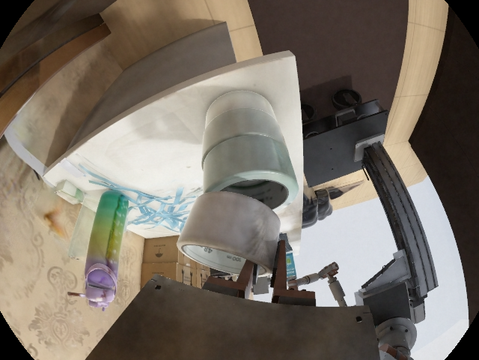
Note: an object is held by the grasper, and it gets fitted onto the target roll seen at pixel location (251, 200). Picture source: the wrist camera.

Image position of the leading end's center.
(236, 218)
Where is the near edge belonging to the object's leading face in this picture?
(233, 191)
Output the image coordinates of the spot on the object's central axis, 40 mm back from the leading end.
(225, 254)
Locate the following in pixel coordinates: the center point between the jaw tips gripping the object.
(269, 249)
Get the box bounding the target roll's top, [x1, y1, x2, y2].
[202, 171, 299, 219]
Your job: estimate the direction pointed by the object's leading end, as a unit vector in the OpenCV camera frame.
[0.24, -0.75, 0.62]
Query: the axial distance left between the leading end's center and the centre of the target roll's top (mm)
20 mm
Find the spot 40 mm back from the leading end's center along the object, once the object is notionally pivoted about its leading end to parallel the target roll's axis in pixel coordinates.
(239, 256)
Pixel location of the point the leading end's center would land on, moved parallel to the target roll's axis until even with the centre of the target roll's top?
(234, 200)
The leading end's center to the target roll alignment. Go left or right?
right
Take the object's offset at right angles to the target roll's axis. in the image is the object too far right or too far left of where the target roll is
too far left
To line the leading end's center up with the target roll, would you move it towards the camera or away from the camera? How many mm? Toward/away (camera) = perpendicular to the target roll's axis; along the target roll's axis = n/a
Unclear from this view: probably between 4 mm towards and 6 mm away. I'd look again from closer, or from another side.
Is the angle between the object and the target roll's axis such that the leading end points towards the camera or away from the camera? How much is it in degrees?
away, 7.1 deg
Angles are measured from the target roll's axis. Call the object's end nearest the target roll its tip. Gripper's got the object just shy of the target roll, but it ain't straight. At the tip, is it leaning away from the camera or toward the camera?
Away
